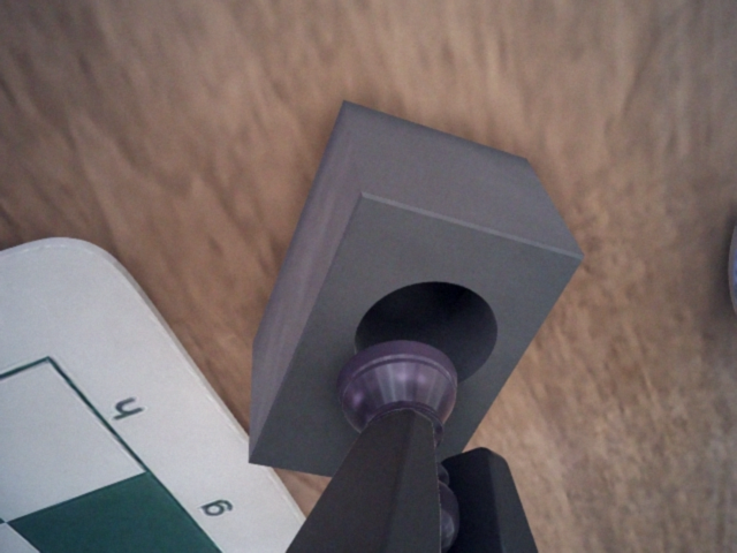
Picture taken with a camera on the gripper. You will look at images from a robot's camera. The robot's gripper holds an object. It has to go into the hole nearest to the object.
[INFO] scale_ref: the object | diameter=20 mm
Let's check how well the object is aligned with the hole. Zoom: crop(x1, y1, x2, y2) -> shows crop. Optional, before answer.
crop(220, 173, 600, 553)
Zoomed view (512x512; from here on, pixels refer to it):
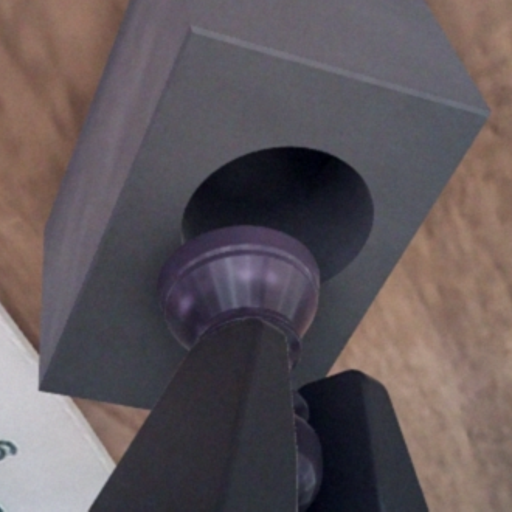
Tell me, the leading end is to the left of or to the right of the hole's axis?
left
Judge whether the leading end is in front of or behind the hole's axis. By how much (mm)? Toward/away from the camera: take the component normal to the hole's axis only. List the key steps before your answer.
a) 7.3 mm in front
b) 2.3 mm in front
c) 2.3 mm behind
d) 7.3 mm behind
Leading end at (237, 284), hole at (277, 225)
Gap along the axis ≈ 0.8 mm
Pushed straight in, it lands at (237, 280)
Its miss has a component of 44.6 px away from the viewer
Scale that way ≈ 6.12 px/mm
Offset = 44.6 / 6.12 = 7.3 mm
Answer: d
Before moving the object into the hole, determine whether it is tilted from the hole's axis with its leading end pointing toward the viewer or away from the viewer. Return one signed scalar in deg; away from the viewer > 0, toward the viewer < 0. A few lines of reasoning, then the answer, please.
If it were straight, the object would be seen about 44° from end-on
It's seen about 46° from end-on
Its back end leans 46 - 44 = 2° away from the viewer, so its leading end points toward the viewer
Answer: -2
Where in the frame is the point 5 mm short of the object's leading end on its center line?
(242, 314)
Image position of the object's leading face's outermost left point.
(158, 299)
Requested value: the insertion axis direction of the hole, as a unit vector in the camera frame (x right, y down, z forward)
[-0.10, -0.57, 0.81]
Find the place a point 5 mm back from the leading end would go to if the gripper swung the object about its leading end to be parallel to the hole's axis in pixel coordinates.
(243, 313)
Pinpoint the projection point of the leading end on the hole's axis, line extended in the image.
(278, 230)
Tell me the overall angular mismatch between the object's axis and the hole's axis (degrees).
3°
